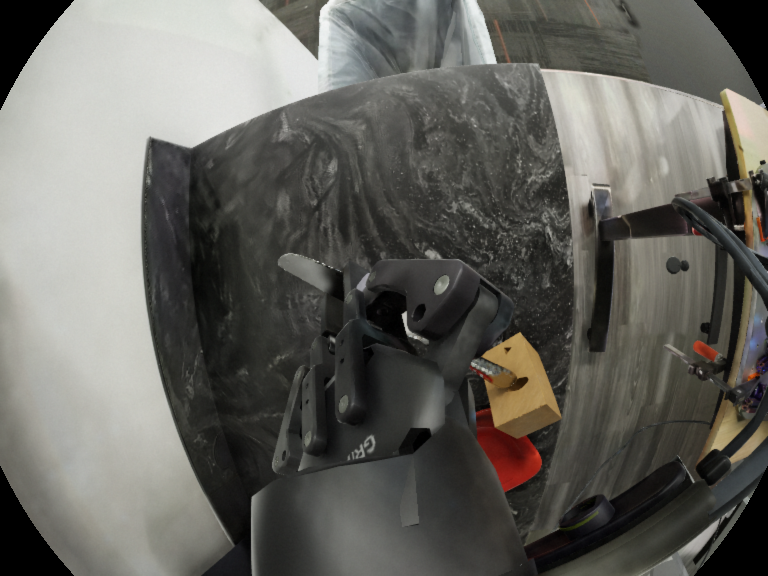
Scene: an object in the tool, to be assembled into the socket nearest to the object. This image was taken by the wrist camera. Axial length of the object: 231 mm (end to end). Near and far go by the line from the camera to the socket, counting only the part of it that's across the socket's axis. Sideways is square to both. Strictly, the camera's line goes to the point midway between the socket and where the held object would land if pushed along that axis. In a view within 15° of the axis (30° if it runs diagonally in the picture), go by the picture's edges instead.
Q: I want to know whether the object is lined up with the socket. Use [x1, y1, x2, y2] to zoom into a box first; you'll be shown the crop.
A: [460, 330, 560, 430]
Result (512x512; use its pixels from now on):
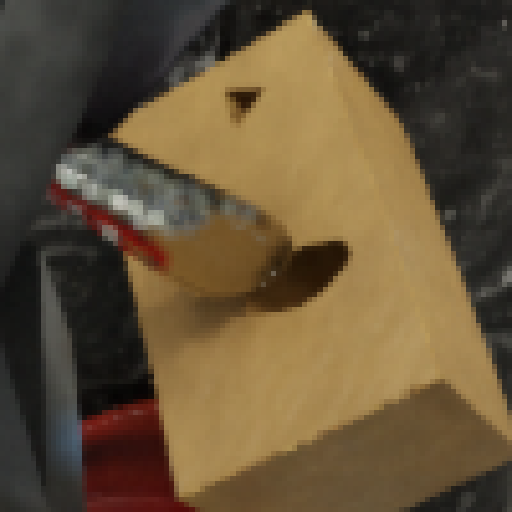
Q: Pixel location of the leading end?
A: (266, 273)
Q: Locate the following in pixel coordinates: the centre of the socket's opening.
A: (297, 277)
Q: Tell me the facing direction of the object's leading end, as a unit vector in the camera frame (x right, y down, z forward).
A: [0.78, 0.49, 0.39]
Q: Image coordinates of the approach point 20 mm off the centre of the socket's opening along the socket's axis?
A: (253, 239)
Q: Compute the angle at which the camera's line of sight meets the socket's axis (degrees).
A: 32°
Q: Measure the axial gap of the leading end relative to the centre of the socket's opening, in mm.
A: 0.4 mm
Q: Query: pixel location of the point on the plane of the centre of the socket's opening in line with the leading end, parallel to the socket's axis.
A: (266, 274)
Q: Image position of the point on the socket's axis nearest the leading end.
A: (296, 277)
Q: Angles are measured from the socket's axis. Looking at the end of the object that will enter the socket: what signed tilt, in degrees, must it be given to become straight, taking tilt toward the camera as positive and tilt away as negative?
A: -2°
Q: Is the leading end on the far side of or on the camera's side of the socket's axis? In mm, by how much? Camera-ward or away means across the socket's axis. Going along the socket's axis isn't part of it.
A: Far side, 5.9 mm
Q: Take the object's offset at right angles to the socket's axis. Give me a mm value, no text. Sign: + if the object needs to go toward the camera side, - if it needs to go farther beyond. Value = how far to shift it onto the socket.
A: 5.9
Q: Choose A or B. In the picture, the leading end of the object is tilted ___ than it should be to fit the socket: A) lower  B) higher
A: B
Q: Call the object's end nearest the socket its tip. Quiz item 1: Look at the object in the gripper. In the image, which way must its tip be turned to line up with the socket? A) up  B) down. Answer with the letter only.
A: B
